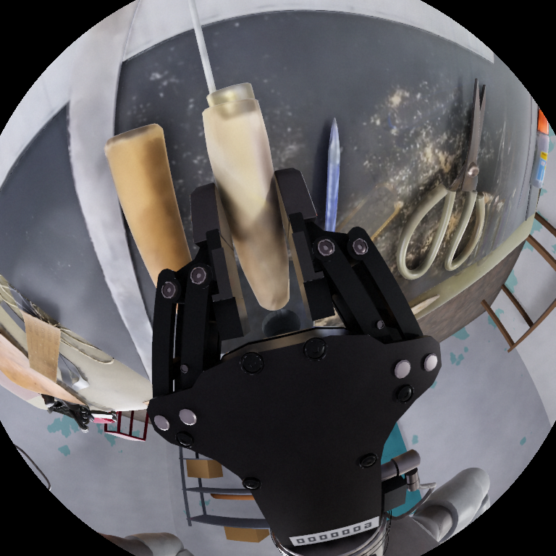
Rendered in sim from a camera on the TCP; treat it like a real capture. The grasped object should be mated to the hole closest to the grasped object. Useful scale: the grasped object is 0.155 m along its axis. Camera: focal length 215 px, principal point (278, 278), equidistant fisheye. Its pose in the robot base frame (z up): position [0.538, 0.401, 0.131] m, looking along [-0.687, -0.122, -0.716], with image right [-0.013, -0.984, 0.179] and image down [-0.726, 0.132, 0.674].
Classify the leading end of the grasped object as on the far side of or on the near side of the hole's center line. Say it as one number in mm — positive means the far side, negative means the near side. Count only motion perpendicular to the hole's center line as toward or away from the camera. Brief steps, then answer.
Leading end at (274, 301), hole at (281, 324)
Gap along the axis ≈ 19.0 mm
Pushed straight in, it lands at (279, 321)
Its miss has a component of 3.1 px to the far side
Scale that way ≈ 1.44 px/mm
Offset = 3.1 / 1.44 = 2.2 mm
=> 2.2

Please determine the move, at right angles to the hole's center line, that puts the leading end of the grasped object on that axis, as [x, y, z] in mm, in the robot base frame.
[0.0, -0.2, 2.2]

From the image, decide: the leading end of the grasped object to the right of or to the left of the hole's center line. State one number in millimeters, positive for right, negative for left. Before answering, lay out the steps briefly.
Leading end at (274, 301), hole at (281, 324)
Gap along the axis ≈ 19.0 mm
Pushed straight in, it lands at (279, 321)
Its miss has a component of 0.3 px left
Scale that way ≈ 1.74 px/mm
Offset = 0.3 / 1.74 = 0.2 mm
=> -0.2

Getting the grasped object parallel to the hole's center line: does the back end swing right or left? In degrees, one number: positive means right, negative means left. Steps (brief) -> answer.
Leading end at (274, 301)
50 mm back along its center line: (251, 212)
If it were straight, that would be at (252, 212)
The difference has a component of 0.9 px left
At about 2.78 px/mm, that's 0.9 / 2.78 = 0.3 mm
Its back end leans asin(0.3 / 50) = 0° that way
=> 0

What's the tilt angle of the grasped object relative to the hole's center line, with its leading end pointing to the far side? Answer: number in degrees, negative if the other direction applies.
-1

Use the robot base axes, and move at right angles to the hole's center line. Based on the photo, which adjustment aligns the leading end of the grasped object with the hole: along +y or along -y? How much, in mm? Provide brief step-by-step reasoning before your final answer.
Move right ≈ 0.2 mm, along [0.14, -0.99, -0.02]
Move to the far side ≈ -2.2 mm, along [0.00, 0.02, -1.00]
y: 0.2 × -0.99 + -2.2 × 0.02 = -0.2 mm
=> -y, 0.2 mm

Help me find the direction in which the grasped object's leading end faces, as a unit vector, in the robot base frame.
[-0.99, -0.14, 0.01]
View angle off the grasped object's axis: 41°
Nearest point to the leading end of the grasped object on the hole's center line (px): (275, 304)
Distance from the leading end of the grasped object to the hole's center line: 2.2 mm
